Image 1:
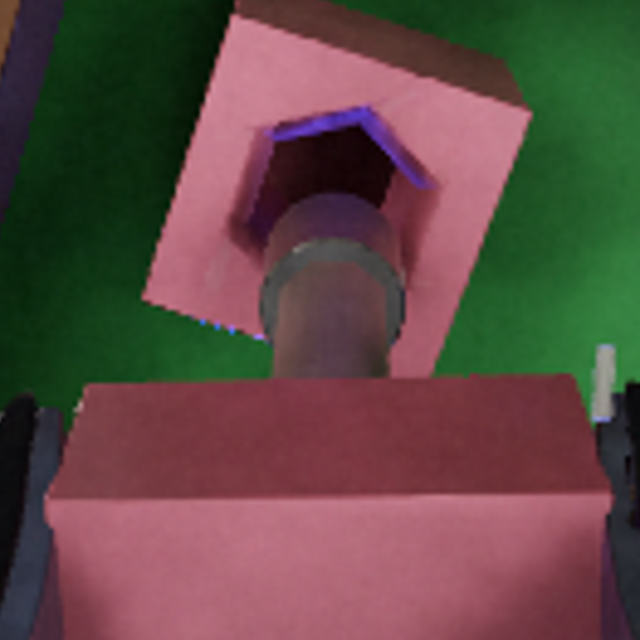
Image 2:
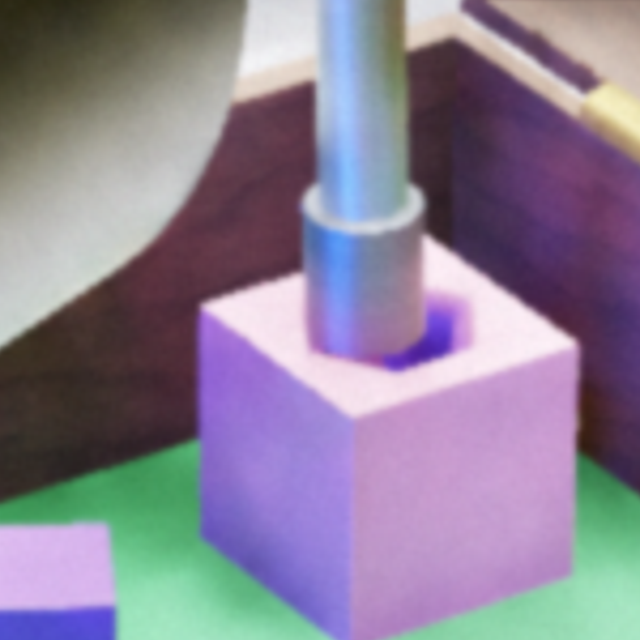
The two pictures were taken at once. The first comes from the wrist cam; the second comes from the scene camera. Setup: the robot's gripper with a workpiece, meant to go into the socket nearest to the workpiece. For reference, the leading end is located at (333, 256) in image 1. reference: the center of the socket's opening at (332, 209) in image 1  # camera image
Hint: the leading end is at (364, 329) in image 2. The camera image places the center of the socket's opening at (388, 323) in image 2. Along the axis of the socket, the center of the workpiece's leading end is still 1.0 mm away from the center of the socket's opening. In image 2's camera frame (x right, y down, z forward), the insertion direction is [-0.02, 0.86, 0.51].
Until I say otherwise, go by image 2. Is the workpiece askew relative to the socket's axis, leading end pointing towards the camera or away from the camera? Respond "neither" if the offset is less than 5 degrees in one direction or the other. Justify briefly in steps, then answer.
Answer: If it were straight, the workpiece would be seen about 61° from end-on
It's seen about 60° from end-on
Its rear end leans 61 - 60 = 1° towards the camera, so its leading end points away from the camera
Answer: neither
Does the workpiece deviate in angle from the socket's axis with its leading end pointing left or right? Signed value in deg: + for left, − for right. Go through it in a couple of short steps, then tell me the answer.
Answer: Leading end at (364, 329)
30 mm back along its center line: (361, 49)
If it were straight, that would be at (367, 46)
The difference has a component of 6.7 px left
At about 10.79 px/mm, that's 6.7 / 10.79 = 0.6 mm
Its rear end leans asin(0.6 / 30) = 1° that way, so its leading end points right
Answer: -1
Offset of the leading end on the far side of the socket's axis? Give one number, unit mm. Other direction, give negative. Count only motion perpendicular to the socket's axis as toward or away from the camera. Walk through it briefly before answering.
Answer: Image 2: leading end at (364, 329), socket at (388, 323)
Image 1: leading end at (333, 256), socket at (332, 209)
Let g be the gap along the axis, d the offset away from image 2's camera, and s the offset to the right in image 2
s ≈ -2.2 mm
In image 2 it looks -0.6 mm out along the axis: 0.87 g + 0.49 d = -0.6
In image 1 it looks 4.0 mm out along the axis: 0.24 g - 0.78 d - 0.58 s = 4.0
Solving: g = 1.1 mm, d = -3.2 mm
Answer: -3.2
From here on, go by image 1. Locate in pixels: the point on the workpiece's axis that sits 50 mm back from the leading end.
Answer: (329, 501)
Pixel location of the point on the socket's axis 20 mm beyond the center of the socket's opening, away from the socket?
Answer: (332, 275)
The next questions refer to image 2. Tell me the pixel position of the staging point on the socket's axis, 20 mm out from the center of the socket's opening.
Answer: (390, 136)
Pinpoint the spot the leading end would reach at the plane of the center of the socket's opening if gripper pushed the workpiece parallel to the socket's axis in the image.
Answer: (364, 339)
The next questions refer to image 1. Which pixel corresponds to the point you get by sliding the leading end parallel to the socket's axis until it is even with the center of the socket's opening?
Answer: (333, 253)
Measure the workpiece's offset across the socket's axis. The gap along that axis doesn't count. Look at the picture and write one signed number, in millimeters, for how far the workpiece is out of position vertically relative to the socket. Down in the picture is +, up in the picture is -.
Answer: +3.8 mm
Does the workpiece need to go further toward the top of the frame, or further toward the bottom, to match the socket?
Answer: Further toward the top
